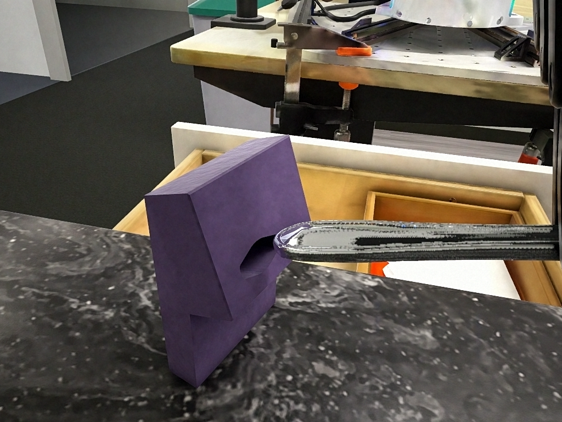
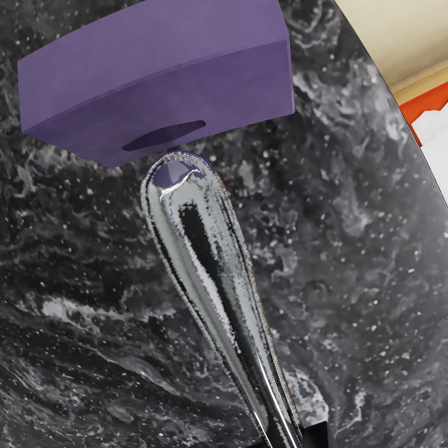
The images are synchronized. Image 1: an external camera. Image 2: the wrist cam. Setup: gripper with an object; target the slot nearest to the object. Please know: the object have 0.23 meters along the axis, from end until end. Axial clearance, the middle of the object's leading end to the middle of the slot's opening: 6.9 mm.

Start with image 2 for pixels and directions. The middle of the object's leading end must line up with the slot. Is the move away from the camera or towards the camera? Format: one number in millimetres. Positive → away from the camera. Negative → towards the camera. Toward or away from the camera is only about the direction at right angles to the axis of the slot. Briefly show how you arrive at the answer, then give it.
Image 2: leading end at (165, 154), slot at (163, 135)
Image 1: leading end at (275, 239), slot at (261, 255)
Let g be the gap along the axis, d the offset away from image 2's camera, and s the offset to the right in image 2
s ≈ -0.4 mm
In image 2 it looks 4.4 mm out along the axis: 0.93 g + 0.36 d = 4.4
In image 1 it looks -5.3 mm across the axis (down is positive): 0.96 d - 0.27 s = -5.3
Solving: g = 6.9 mm, d = -5.6 mm
Answer: 5.6

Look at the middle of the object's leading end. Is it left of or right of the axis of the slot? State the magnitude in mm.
Left, 0.4 mm

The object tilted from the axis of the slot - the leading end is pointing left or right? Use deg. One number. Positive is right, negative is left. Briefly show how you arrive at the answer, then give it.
Leading end at (165, 154)
50 mm back along its center line: (246, 349)
If it were straight, that would be at (215, 360)
The difference has a component of 32.2 px right
At about 4.25 px/mm, that's 32.2 / 4.25 = 7.6 mm
Its back end leans asin(7.6 / 50) = 9° that way, so its leading end points left
Answer: -9

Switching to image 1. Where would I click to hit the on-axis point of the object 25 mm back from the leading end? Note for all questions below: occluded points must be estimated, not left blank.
(352, 238)

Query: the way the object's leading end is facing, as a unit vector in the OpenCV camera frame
[-0.89, 0.04, 0.45]

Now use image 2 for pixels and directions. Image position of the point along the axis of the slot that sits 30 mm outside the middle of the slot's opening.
(188, 249)

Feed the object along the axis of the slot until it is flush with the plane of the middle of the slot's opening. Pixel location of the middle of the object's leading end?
(159, 128)

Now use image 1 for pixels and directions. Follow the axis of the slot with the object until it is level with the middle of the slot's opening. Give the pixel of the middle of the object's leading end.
(258, 239)

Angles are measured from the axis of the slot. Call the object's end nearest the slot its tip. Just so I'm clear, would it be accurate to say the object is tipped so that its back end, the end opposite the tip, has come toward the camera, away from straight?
No
